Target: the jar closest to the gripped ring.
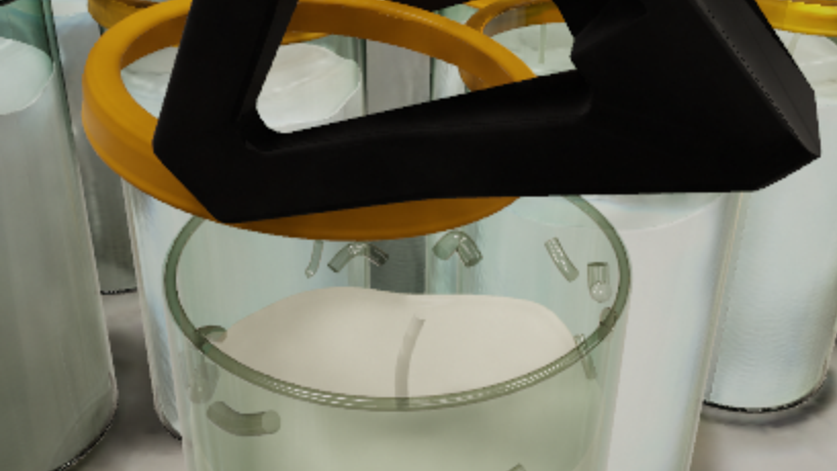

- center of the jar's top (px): [403, 249]
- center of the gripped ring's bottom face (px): [326, 116]
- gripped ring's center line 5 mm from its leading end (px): [328, 90]
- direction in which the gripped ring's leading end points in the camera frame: [-0.17, 0.86, 0.49]
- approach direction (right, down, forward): [-0.06, 0.88, 0.48]
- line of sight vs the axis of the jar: 57 degrees
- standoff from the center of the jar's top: 9 mm
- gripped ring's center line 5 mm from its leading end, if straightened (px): [325, 89]
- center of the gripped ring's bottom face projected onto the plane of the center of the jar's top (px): [328, 164]
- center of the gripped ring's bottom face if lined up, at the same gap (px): [404, 196]
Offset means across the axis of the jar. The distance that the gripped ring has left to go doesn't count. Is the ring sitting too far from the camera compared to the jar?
Yes
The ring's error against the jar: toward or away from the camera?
Away
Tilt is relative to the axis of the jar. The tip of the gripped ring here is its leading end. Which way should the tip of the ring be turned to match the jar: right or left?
Right
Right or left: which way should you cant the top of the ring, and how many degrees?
Left, 6 degrees
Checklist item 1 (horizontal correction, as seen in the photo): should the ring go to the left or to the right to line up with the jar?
Right
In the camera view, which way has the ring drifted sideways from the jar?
To the left
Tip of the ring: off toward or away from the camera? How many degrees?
Away, 2°
